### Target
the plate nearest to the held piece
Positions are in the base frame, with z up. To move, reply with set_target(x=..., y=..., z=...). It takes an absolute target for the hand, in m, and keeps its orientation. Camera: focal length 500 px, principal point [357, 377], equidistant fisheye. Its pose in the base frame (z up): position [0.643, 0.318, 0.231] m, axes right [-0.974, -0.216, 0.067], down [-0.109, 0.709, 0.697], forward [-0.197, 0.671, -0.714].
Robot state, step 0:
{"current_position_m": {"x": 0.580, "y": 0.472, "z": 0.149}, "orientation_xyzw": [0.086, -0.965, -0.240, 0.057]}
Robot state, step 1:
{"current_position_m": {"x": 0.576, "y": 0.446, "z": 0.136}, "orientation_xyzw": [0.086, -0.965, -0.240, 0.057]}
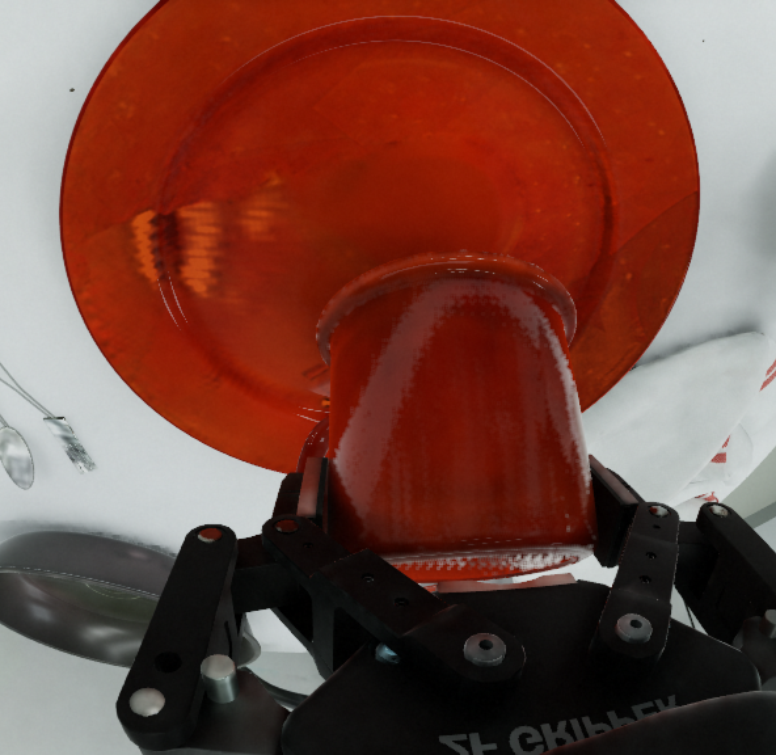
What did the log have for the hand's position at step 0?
{"x": 0.580, "y": 0.472, "z": 0.149}
